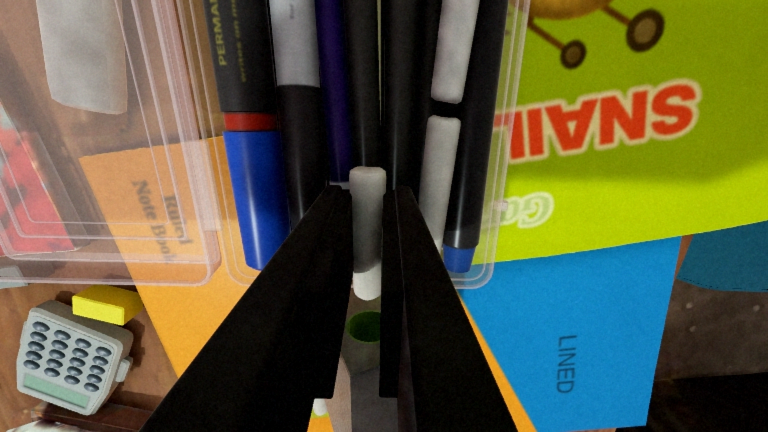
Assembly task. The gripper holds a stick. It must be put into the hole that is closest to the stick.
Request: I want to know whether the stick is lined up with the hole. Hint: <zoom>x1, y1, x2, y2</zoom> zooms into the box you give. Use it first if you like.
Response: <zoom>250, 160, 440, 350</zoom>
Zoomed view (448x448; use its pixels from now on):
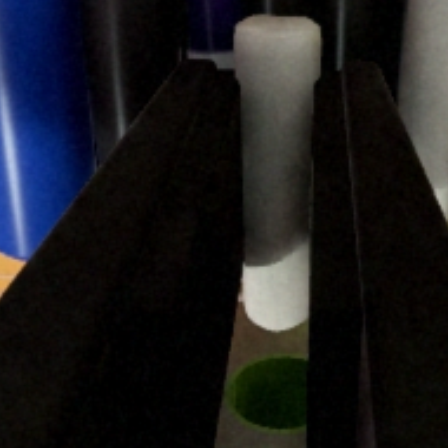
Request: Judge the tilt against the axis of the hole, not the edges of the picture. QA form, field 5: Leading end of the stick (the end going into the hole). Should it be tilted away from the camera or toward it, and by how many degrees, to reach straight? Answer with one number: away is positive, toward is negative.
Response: -4°
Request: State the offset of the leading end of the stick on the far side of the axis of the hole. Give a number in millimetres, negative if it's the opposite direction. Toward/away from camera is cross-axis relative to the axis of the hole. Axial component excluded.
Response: 0
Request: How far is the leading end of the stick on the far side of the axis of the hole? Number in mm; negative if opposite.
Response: 0
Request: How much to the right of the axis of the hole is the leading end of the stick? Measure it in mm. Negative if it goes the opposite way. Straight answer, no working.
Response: -1
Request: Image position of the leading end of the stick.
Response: [278, 313]
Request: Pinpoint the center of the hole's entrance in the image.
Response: [283, 390]
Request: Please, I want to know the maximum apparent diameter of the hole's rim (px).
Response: 107 px
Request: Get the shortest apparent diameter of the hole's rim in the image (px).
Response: 72 px
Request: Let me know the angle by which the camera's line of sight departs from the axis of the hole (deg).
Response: 51°
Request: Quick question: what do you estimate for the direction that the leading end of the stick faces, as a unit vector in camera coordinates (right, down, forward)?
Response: [-0.02, 0.93, 0.37]
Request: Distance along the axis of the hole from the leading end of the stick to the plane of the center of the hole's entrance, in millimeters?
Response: 11 mm
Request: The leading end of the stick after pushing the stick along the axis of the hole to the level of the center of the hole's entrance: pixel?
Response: [279, 388]
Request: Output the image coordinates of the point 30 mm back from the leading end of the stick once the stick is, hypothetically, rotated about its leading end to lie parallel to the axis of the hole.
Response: [277, 75]
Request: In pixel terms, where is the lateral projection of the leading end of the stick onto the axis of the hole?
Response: [283, 314]
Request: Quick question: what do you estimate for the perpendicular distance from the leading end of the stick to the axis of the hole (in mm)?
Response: 1 mm
